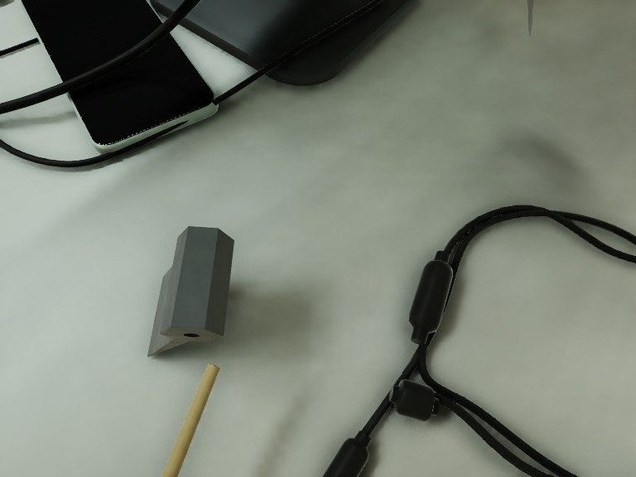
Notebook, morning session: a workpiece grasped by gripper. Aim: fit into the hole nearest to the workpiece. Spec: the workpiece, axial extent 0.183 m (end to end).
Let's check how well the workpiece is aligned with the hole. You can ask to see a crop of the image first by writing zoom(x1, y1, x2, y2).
zoom(150, 300, 310, 460)
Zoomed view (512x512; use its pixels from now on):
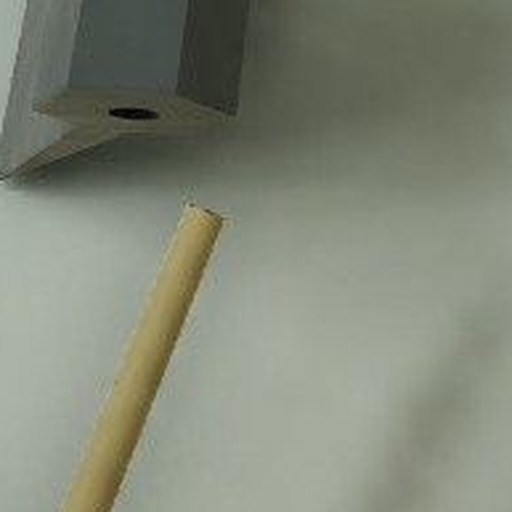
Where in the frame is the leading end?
[206, 210]
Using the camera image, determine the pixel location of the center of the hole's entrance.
[134, 114]
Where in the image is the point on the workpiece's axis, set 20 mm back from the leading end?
[127, 407]
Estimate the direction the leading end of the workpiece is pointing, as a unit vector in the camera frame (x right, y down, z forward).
[0.32, -0.89, 0.33]
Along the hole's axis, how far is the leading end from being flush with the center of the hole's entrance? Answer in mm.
9.2 mm
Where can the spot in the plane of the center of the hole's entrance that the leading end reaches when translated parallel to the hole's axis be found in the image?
[216, 124]
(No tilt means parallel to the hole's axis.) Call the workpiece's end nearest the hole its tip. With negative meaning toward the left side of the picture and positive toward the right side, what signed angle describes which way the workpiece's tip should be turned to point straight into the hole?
-16°
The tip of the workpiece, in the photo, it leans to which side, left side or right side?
right
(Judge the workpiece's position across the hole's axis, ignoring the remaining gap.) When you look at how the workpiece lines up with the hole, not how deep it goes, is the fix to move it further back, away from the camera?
No
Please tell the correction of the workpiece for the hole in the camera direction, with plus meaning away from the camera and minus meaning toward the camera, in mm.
-2.4 mm
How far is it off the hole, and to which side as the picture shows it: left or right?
8.7 mm to the right
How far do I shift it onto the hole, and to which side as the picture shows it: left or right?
8.7 mm to the left
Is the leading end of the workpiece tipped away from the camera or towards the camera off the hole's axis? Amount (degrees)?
Towards, 12°
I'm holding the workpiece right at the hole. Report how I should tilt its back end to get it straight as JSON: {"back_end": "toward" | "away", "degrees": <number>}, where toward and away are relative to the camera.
{"back_end": "toward", "degrees": 12}
